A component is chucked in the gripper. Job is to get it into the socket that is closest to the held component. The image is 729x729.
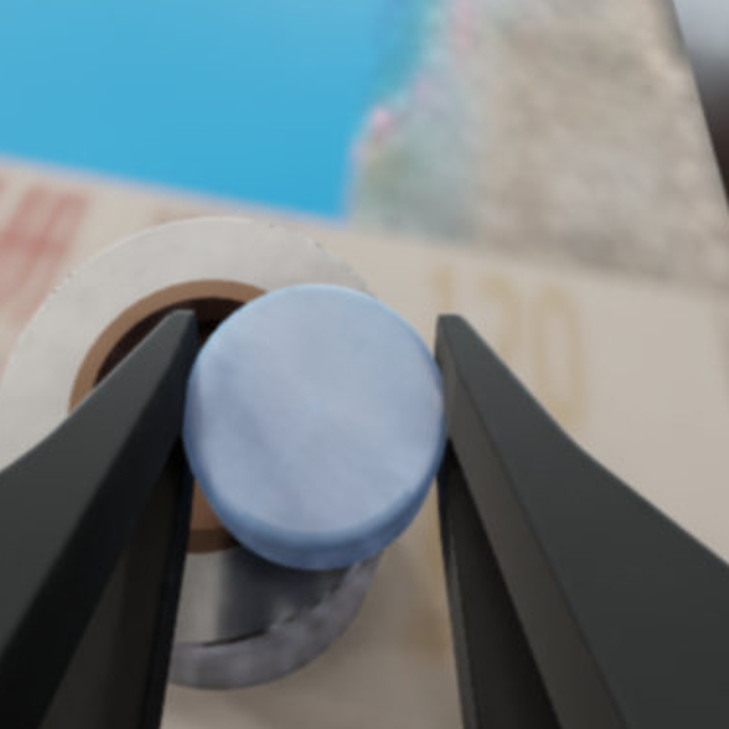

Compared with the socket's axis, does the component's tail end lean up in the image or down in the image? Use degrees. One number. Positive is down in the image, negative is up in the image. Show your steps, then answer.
Leading end at (316, 439)
10 mm back along its center line: (315, 418)
If it were straight, that would be at (313, 419)
The difference has a component of 1.1 px up in the image
At about 8.56 px/mm, that's 1.1 / 8.56 = 0.1 mm
Its tail end leans asin(0.1 / 10) = 1° that way, so its leading end points down in the image
=> -1
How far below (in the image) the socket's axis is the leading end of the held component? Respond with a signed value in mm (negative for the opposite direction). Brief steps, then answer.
Leading end at (316, 439), socket at (202, 406)
Gap along the axis ≈ 5.3 mm
Pushed straight in, it lands at (317, 448)
Its miss has a component of 43.2 px down in the image
Scale that way ≈ 7.56 px/mm
Offset = 43.2 / 7.56 = 5.7 mm
=> 5.7
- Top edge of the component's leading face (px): (316, 324)
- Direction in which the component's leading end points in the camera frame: [0.01, 0.52, 0.85]
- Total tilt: 1°
